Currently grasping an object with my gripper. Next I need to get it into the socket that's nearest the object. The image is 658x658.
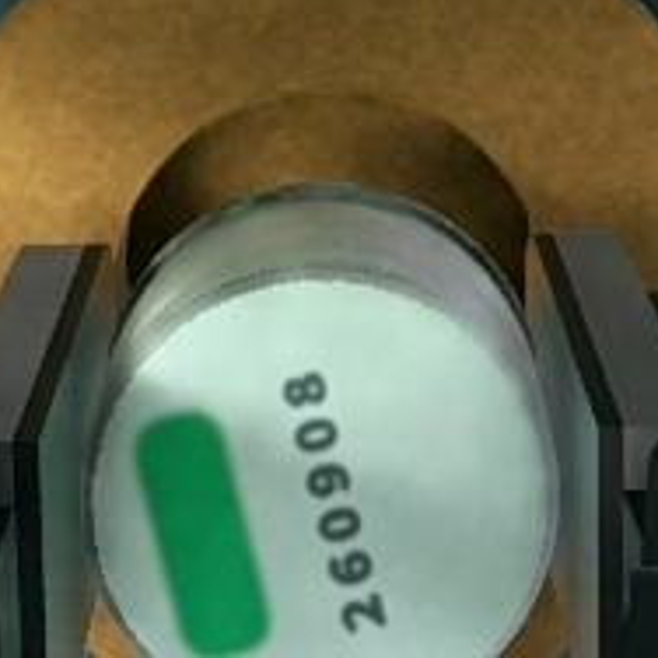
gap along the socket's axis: 13.2 mm
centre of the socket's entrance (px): (328, 303)
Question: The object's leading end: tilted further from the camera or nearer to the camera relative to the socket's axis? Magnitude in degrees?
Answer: further, 1°
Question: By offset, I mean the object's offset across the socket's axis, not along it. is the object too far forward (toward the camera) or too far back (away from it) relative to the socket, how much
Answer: too far back, 2.9 mm
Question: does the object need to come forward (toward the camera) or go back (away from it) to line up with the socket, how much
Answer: forward, 2.9 mm
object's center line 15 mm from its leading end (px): (320, 475)
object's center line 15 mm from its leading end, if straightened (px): (320, 477)
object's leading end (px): (322, 396)
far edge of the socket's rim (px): (324, 517)
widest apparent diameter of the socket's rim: 437 px
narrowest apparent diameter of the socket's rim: 427 px
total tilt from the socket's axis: 1°
